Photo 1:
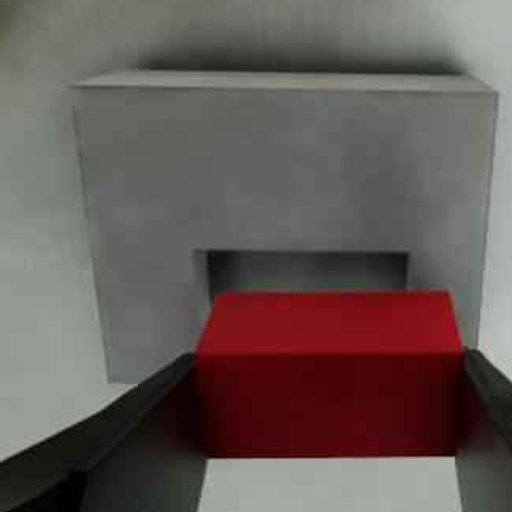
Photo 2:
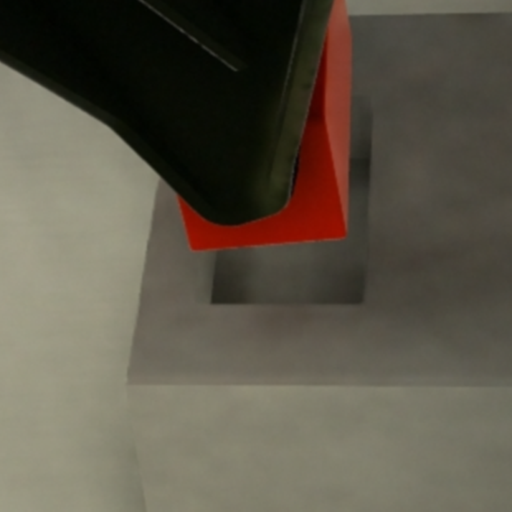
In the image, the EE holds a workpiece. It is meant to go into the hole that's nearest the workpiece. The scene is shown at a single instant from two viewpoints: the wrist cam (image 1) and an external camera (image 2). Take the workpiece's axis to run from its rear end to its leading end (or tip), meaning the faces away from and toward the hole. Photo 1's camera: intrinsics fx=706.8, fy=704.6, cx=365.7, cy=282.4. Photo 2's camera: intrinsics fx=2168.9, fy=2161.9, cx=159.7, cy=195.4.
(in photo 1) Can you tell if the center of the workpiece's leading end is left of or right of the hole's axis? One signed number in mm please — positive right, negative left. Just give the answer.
+8.3

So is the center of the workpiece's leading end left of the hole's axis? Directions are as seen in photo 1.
No

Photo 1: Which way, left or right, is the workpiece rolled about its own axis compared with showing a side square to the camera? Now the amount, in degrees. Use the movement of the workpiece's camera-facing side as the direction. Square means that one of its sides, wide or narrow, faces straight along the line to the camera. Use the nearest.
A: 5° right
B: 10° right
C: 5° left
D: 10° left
C

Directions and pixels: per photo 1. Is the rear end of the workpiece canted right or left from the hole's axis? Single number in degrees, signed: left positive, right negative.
-1

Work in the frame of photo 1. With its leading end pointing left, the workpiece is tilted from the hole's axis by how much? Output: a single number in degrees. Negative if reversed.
+1

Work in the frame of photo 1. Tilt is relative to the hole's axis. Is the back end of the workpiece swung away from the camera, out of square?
Yes

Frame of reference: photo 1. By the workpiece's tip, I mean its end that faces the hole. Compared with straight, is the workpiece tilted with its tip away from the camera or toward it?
It's tilted with its tip toward the camera.

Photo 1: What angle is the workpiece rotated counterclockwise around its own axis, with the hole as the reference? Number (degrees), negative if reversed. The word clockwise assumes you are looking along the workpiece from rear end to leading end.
+1

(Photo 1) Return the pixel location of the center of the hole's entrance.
x=303, y=303

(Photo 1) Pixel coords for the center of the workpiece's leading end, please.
x=334, y=339

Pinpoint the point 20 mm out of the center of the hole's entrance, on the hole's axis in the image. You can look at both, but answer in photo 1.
x=297, y=339

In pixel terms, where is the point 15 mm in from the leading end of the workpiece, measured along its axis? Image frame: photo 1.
x=332, y=377

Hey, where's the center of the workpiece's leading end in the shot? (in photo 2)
x=275, y=142

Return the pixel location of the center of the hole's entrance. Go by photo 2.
x=288, y=194

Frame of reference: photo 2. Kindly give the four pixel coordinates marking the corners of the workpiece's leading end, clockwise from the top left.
x=210, y=55, x=352, y=40, x=347, y=240, x=190, y=253

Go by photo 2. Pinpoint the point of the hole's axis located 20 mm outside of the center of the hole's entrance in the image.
x=280, y=107

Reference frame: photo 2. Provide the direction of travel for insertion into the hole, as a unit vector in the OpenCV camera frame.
[0.11, 0.74, 0.67]

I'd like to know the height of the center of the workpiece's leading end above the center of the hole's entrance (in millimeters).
19.4

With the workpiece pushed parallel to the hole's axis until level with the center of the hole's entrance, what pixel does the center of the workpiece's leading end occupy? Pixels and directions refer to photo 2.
x=283, y=227

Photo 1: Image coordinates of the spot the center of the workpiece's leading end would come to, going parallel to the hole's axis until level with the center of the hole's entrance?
x=337, y=305
